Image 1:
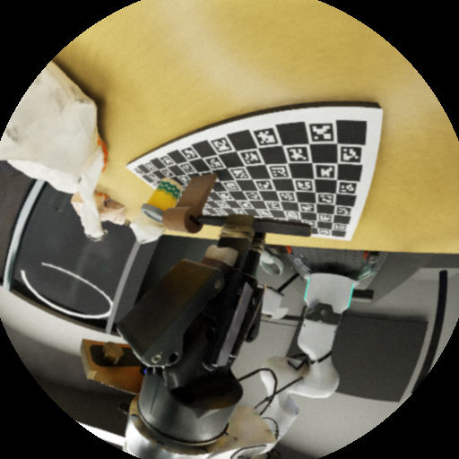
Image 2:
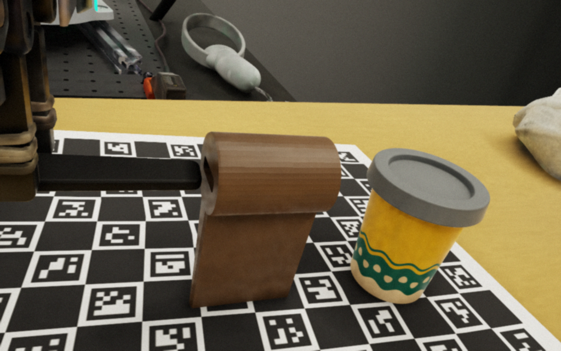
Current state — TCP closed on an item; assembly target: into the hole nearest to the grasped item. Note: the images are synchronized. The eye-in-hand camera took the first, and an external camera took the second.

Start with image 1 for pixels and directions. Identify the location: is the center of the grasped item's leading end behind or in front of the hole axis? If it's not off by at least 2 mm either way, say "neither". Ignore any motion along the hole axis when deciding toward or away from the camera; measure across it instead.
Behind
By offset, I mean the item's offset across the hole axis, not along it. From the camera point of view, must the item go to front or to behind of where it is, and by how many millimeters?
To front, 4.9 mm
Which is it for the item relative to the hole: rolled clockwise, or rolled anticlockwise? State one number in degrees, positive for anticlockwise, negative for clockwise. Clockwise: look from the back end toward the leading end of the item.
-4
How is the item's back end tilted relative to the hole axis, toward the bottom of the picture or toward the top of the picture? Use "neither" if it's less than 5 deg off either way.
neither
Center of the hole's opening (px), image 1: (194, 220)
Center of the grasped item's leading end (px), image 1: (199, 219)
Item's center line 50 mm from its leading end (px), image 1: (242, 223)
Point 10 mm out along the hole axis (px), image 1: (201, 220)
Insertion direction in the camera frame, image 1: [-0.79, -0.08, 0.61]
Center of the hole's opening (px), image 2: (208, 173)
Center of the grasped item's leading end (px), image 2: (200, 174)
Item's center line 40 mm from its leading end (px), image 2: (61, 171)
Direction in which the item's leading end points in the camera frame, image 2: [0.92, 0.02, 0.39]
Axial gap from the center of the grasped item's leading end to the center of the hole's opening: 1.4 mm
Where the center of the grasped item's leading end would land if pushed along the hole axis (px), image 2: (205, 174)
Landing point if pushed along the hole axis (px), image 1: (198, 219)
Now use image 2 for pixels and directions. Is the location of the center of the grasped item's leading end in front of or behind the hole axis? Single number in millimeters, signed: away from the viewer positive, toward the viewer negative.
4.9
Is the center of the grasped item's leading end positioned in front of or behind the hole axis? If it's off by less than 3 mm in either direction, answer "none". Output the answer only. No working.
Behind
